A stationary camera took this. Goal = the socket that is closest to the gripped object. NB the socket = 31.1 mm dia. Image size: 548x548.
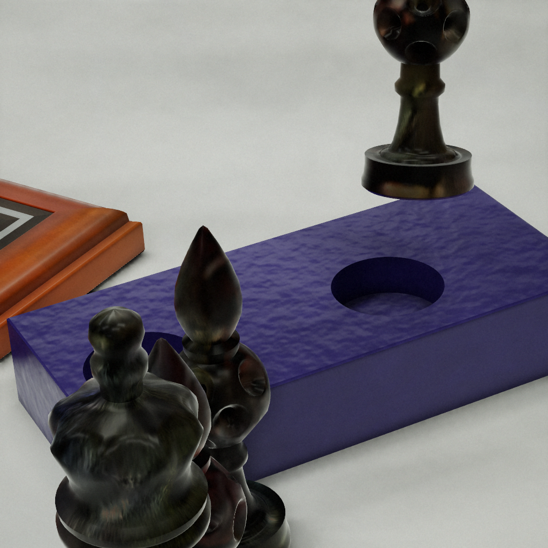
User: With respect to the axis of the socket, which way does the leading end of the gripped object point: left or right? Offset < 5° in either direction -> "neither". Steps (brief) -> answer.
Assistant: Leading end at (417, 187)
30 mm back along its center line: (420, 77)
If it were straight, that would be at (416, 85)
The difference has a component of 4.8 px right
At about 3.85 px/mm, that's 4.8 / 3.85 = 1.2 mm
Its top leans asin(1.2 / 30) = 2° that way, so its leading end points left
Final answer: neither

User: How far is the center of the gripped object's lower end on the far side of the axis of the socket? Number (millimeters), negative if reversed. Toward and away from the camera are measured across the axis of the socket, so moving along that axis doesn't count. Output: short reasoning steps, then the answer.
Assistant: Leading end at (417, 187), socket at (387, 285)
Gap along the axis ≈ 28.7 mm
Pushed straight in, it lands at (418, 279)
Its miss has a component of 5.4 px farther from the camera
Scale that way ≈ 1.88 px/mm
Offset = 5.4 / 1.88 = 2.9 mm
Final answer: +2.9

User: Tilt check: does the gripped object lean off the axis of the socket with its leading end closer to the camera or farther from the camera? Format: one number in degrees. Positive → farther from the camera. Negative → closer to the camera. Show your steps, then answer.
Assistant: If it were straight, the gripped object would be seen about 62° from end-on
It's seen about 76° from end-on
Its top leans 76 - 62 = 14° farther from the camera, so its leading end points closer to the camera
Final answer: -14

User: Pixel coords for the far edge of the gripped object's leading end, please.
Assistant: (416, 174)
